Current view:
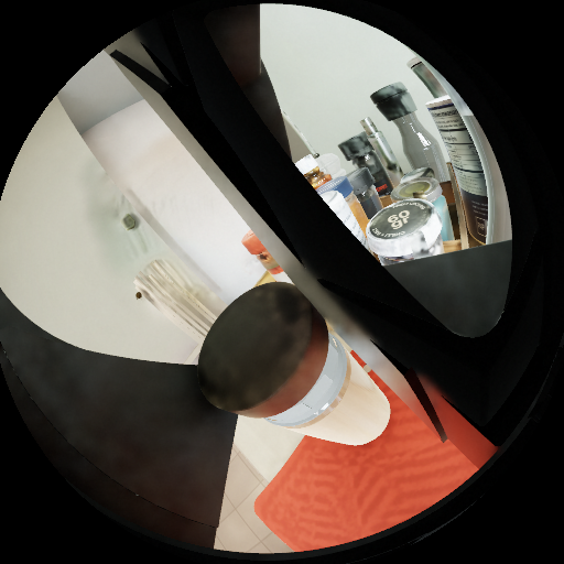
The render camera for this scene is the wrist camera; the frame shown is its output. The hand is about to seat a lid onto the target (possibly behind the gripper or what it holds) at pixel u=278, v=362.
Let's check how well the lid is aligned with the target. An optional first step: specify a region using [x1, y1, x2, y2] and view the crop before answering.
[200, 260, 420, 480]
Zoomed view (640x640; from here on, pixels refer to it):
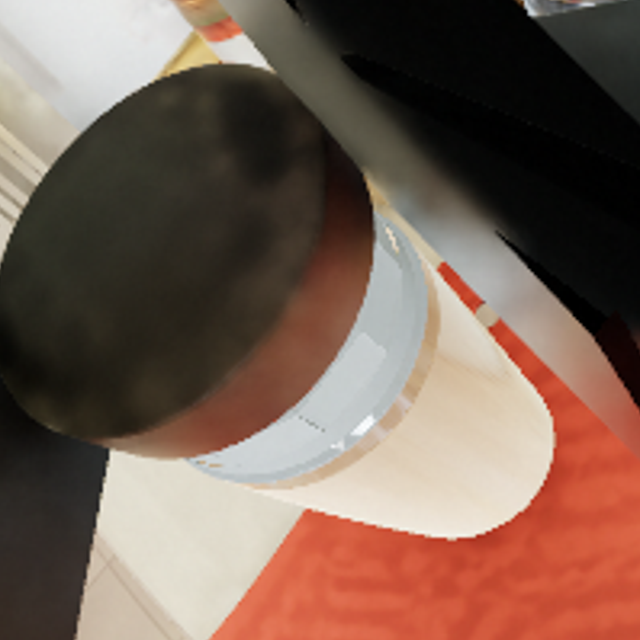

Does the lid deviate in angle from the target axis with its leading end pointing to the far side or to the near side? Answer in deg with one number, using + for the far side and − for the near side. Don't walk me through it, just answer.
8

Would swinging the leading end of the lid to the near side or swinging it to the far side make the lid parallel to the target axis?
Near side

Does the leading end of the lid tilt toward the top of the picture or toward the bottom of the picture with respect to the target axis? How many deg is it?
Up, 3 deg

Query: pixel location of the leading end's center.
(190,269)

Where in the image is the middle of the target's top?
(226,296)

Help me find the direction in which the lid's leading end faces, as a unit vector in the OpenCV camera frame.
[0.55, 0.63, 0.56]

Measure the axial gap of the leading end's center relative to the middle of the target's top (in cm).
0.73 cm

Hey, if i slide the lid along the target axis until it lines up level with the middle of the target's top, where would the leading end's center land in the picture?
(225,296)

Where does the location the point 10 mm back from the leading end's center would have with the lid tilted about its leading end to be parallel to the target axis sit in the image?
(137,227)
